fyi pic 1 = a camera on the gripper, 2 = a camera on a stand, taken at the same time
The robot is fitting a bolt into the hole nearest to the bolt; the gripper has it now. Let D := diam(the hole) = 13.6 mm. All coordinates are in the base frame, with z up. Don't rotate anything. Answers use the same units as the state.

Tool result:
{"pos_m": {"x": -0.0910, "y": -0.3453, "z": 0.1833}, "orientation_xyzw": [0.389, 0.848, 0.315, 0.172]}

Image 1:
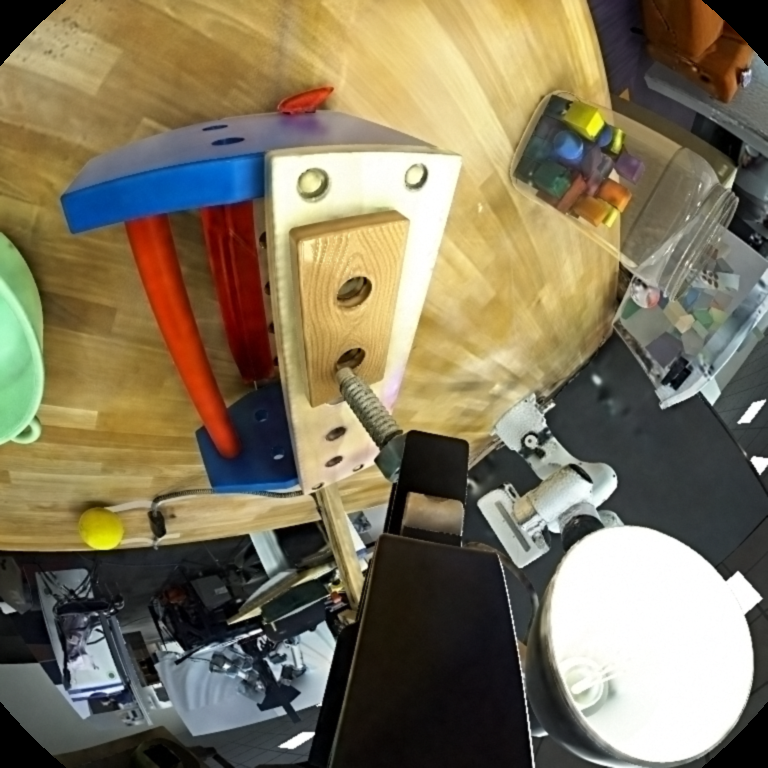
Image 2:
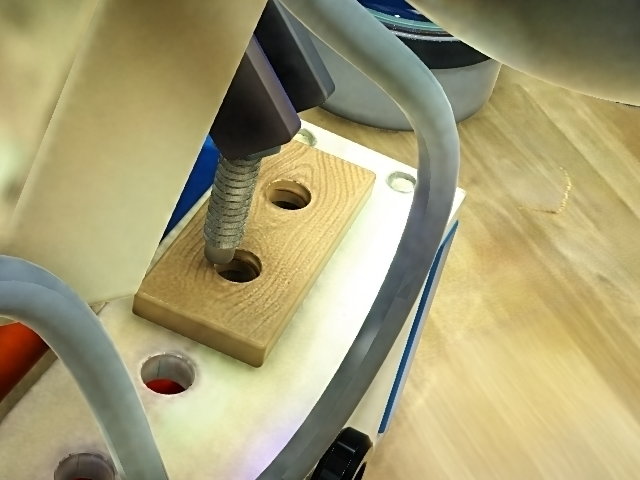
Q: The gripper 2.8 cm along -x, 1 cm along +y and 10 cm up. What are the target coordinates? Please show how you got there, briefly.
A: Now at {"x": -0.0910, "y": -0.3453, "z": 0.1833}
Move by {"x": -0.0280, "y": 0.0100, "z": 0.1000}
x: -0.0910 - 0.0280 = -0.1190
y: -0.3453 + 0.0100 = -0.3353
z: 0.1833 + 0.1000 = 0.2833
Answer: {"x": -0.1190, "y": -0.3353, "z": 0.2833}
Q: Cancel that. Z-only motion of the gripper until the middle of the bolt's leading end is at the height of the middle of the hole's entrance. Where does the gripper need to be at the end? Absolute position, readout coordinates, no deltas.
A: {"x": -0.0910, "y": -0.3453, "z": 0.1804}
